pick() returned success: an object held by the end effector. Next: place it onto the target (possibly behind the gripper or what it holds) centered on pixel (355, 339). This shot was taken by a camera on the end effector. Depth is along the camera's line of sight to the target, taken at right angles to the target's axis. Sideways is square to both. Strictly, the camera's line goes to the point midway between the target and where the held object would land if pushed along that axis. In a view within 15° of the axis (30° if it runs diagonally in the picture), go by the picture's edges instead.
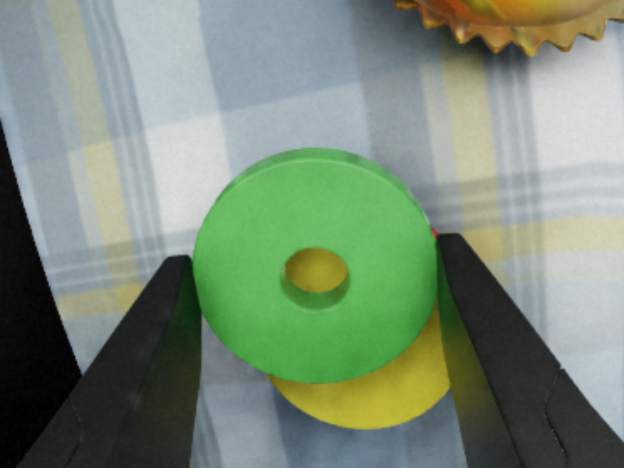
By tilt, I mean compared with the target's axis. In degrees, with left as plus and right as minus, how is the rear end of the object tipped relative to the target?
-11°
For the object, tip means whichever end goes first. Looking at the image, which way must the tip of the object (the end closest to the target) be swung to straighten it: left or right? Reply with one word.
right
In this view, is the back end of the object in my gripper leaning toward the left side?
No
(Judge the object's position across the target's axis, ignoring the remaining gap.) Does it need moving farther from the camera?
Yes.
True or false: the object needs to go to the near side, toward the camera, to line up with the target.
False
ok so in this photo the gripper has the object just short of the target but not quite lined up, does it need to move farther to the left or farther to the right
farther to the right
